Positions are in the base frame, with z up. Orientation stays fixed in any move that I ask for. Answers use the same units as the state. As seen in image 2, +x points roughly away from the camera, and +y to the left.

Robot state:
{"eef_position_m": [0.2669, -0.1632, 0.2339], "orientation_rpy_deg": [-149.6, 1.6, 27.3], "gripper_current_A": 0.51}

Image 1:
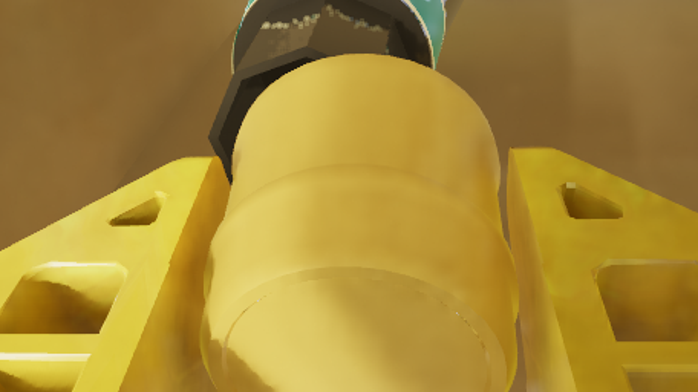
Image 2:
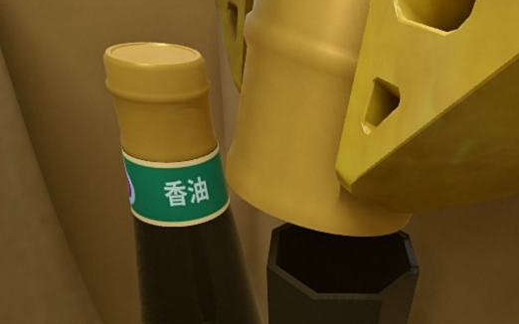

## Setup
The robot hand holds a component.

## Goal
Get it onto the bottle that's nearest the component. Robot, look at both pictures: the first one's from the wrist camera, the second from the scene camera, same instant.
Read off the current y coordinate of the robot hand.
-0.1632

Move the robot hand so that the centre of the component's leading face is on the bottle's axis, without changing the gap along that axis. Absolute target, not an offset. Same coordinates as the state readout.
[0.2593, -0.1674, 0.2339]

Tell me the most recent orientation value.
[-149.6, 1.6, 27.3]

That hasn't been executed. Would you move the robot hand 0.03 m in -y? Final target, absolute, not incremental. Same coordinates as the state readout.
[0.2669, -0.1932, 0.2339]
